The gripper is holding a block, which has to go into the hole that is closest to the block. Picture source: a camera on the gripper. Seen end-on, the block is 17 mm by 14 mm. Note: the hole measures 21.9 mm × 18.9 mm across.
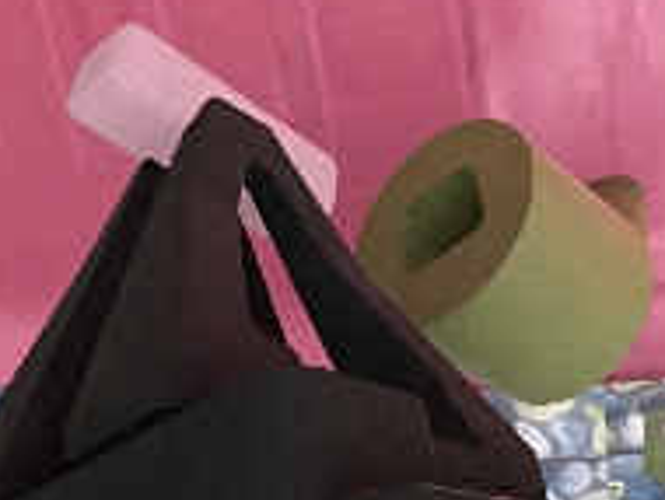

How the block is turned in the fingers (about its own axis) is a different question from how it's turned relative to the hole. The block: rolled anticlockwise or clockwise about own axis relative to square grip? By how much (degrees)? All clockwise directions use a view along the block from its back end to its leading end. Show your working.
Across its leading end, its midline runs from [307, 233] to [313, 178]
Square in the fingers, that would run from [310, 231] to [309, 180]
So it's rolled about 9° clockwise
Answer: clockwise, 9°
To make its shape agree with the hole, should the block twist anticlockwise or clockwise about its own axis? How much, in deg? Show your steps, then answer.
Across its leading end, its midline runs from [307, 233] to [313, 178]
Matched to the hole, that would run from [312, 230] to [308, 181]
So it's rolled about 12° clockwise
Answer: anticlockwise, 12°
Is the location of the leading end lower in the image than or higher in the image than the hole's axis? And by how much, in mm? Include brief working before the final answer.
Leading end at [310, 205], hole at [438, 219]
Gap along the axis ≈ 26.9 mm
Pushed straight in, it lands at [406, 267]
Its miss has a component of 57.6 px toward the bottom of the picture
Scale that way ≈ 4.92 px/mm
Offset = 57.6 / 4.92 = 11.7 mm
Answer: lower, 11.7 mm
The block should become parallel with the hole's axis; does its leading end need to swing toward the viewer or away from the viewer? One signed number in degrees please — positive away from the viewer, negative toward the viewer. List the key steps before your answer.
If it were straight, the block would be seen about 60° from end-on
It's seen about 59° from end-on
Its back end leans 60 - 59 = 1° toward the viewer, so its leading end points away from the viewer
Answer: -1
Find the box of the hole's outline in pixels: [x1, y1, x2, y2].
[395, 166, 483, 274]
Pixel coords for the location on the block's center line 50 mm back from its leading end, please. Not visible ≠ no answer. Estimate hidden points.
[93, 63]
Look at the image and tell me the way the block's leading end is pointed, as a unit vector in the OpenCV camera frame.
[0.73, 0.55, 0.41]
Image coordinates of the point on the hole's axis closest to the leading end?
[345, 154]
